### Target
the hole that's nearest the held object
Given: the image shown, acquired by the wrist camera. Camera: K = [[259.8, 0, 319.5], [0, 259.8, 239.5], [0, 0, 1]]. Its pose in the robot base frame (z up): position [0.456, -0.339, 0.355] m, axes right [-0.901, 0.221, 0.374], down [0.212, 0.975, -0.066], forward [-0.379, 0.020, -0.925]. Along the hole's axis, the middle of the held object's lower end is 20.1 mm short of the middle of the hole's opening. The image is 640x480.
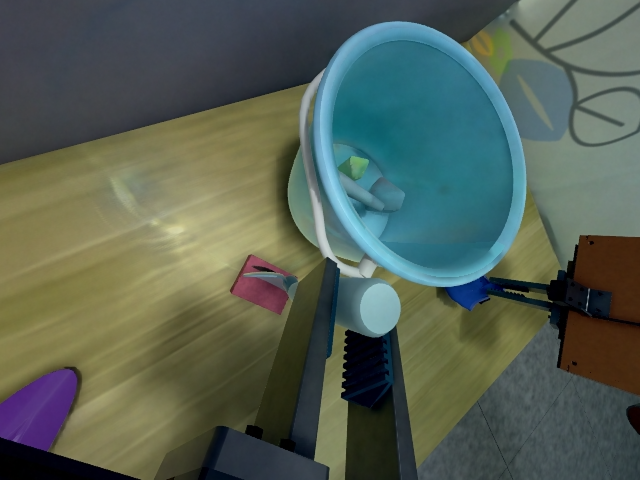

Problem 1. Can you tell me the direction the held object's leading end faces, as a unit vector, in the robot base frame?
[0.04, 0.06, -1.00]
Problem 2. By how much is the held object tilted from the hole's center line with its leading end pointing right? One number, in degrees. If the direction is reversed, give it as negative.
-1
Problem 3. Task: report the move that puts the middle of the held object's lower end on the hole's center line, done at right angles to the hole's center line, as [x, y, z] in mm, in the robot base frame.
[-7.6, -7.1, 0.0]
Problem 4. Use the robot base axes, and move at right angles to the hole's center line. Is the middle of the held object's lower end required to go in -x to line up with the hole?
yes
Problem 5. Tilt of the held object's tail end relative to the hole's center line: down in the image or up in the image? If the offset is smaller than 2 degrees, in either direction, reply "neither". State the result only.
up
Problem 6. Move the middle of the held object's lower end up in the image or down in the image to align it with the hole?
up
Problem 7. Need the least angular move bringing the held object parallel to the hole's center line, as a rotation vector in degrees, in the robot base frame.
[-3, 2, 0]
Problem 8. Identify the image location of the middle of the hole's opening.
(270, 272)
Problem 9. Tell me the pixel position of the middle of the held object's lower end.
(268, 281)
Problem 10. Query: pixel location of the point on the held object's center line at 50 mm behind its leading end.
(280, 282)
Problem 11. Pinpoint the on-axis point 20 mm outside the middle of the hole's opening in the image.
(274, 273)
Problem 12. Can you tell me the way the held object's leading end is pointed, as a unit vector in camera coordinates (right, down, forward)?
[-0.40, 0.13, 0.91]
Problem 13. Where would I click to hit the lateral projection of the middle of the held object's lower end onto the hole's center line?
(274, 273)
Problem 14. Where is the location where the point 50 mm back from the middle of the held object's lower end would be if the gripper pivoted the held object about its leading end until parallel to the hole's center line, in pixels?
(279, 286)
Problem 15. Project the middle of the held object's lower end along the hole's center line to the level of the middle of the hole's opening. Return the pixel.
(265, 280)
